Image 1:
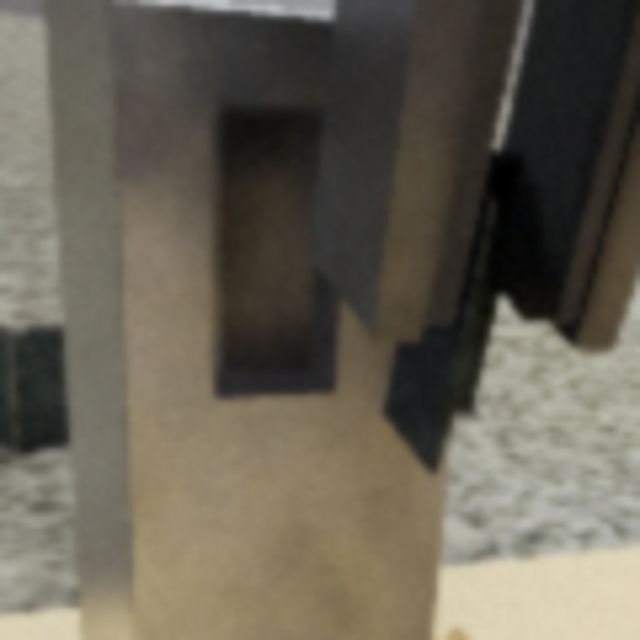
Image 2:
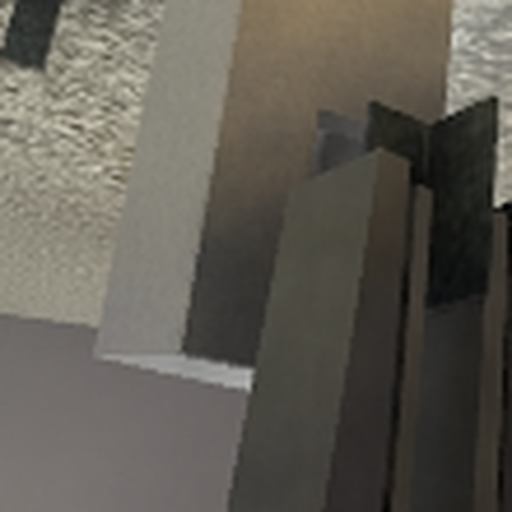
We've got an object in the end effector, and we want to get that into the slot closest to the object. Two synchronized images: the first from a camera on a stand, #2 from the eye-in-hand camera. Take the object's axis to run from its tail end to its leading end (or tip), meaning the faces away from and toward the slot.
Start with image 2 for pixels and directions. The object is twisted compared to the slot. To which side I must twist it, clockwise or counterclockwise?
Counterclockwise
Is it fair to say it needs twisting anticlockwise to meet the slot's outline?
Yes
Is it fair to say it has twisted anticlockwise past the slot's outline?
No
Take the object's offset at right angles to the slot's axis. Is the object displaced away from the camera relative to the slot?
No
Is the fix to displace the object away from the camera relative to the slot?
Yes
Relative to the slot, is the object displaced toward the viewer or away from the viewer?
Toward the viewer
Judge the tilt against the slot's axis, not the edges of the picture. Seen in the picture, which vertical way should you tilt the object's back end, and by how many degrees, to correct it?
Down, 6°
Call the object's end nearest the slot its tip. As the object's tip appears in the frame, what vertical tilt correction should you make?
Tip tilted up
